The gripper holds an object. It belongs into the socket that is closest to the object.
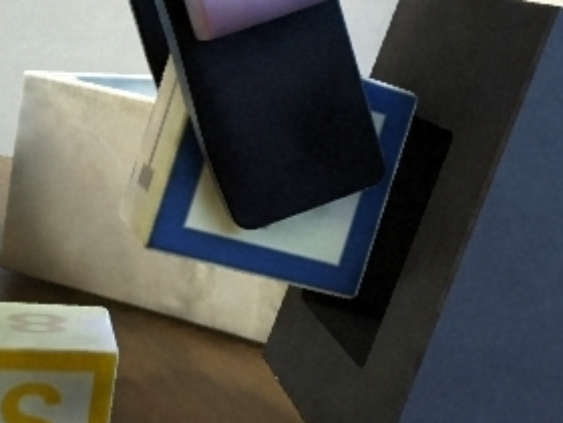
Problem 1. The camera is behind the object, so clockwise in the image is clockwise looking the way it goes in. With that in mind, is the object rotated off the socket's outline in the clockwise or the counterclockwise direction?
It's rotated off in the counterclockwise direction.
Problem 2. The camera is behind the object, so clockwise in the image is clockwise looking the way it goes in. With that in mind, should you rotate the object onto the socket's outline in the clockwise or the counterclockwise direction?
Rotate it in the clockwise direction.
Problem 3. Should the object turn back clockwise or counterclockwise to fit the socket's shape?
clockwise
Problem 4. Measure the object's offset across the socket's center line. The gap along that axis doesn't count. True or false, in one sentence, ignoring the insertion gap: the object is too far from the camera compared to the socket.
True, it is too far from the camera.
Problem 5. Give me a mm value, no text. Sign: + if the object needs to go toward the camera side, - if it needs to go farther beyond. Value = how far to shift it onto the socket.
2
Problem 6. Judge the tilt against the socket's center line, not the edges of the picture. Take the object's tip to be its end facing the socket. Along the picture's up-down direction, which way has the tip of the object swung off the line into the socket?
Upward
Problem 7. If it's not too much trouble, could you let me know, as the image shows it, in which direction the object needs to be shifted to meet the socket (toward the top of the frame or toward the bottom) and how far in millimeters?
Toward the bottom of the frame, 5 mm
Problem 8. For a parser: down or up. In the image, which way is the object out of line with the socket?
up
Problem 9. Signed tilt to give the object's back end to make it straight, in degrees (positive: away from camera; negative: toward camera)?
-2°
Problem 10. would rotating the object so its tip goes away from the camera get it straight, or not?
yes
